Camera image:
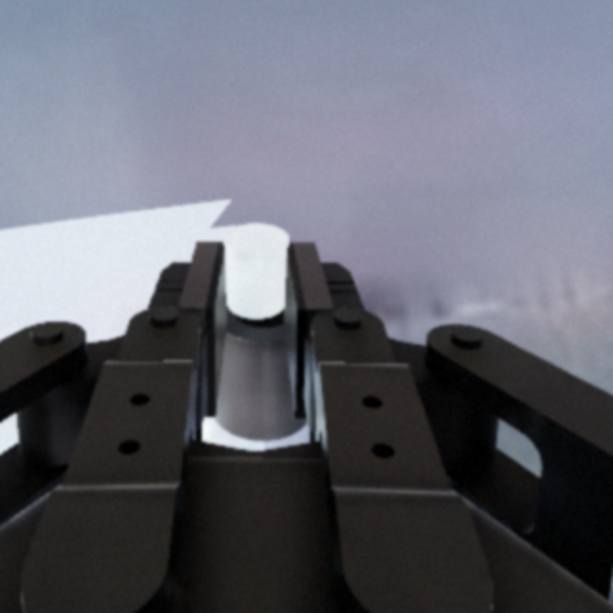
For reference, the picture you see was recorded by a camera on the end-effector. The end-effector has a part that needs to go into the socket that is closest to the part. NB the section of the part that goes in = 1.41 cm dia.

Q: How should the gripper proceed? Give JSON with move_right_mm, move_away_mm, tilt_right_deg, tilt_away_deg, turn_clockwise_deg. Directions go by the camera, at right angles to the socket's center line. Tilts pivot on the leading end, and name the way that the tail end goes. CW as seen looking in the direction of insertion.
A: {"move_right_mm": 1.6, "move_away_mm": 8.2, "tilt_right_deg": 1, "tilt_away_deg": 1, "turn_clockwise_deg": 0}
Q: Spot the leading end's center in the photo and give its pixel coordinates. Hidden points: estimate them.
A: (256, 304)
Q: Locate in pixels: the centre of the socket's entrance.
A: (262, 310)
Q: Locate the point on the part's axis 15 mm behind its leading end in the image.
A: (256, 246)
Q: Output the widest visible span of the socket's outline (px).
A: 62 px
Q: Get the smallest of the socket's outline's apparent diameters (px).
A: 33 px
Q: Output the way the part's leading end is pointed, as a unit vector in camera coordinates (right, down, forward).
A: [0.00, 0.94, 0.33]
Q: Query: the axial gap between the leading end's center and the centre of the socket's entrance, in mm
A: 6.6 mm
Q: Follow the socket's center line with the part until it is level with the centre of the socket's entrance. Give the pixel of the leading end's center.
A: (255, 328)
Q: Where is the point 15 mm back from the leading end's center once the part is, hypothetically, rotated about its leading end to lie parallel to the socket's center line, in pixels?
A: (257, 246)
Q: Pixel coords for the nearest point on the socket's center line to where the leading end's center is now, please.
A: (263, 286)
